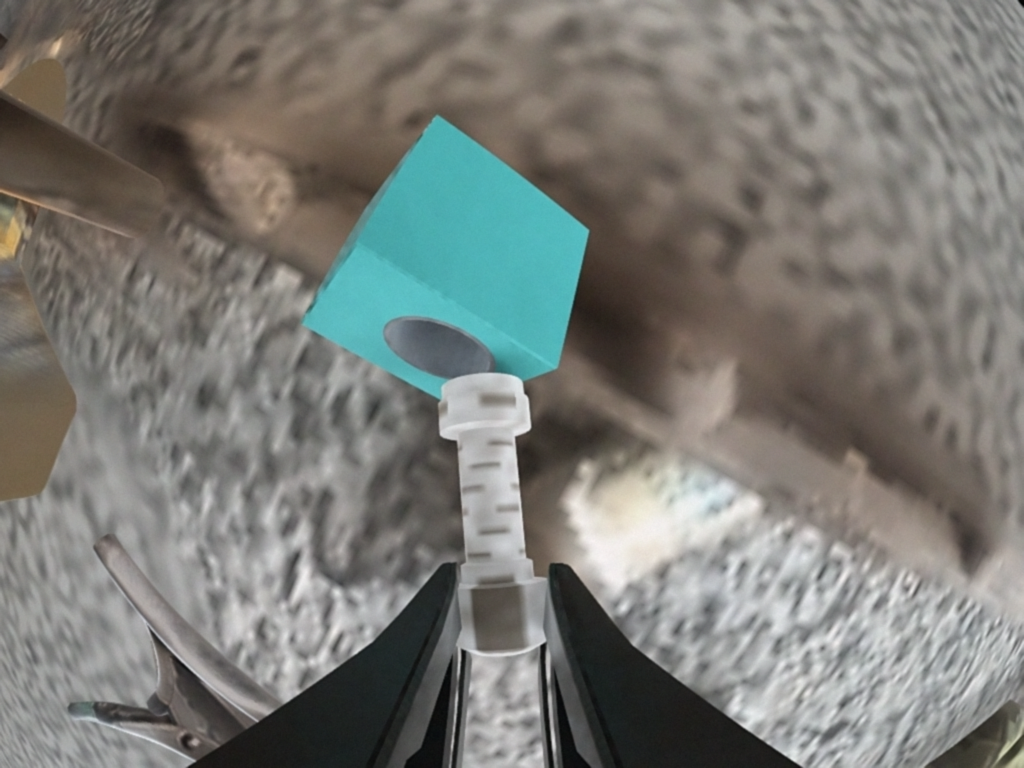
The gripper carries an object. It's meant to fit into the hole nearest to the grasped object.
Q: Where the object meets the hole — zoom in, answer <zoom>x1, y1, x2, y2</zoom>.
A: <zoom>150, 160, 710, 720</zoom>
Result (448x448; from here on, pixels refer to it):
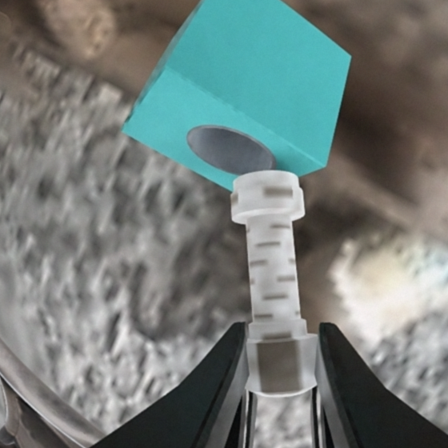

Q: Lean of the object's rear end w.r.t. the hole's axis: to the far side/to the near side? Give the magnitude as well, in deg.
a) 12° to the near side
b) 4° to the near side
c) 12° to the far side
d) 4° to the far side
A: d

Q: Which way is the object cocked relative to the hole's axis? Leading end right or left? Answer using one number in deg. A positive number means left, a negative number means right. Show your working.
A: Leading end at [265, 179]
50 mm back along its center line: [281, 375]
If it were straight, that would be at [207, 370]
The difference has a component of 75.2 px right
At about 4.23 px/mm, that's 75.2 / 4.23 = 17.8 mm
Its rear end leans asin(17.8 / 50) = 21° that way, so its leading end points left
Answer: 21

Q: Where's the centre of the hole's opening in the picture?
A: [230, 153]

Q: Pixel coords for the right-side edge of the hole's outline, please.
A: [271, 167]

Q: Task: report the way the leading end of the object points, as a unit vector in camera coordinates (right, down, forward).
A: [-0.09, -0.95, 0.31]

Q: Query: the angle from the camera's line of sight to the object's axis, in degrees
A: 72°

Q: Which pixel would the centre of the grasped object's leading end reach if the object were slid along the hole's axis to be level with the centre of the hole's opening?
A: [270, 163]

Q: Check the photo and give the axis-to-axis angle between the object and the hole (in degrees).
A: 21°
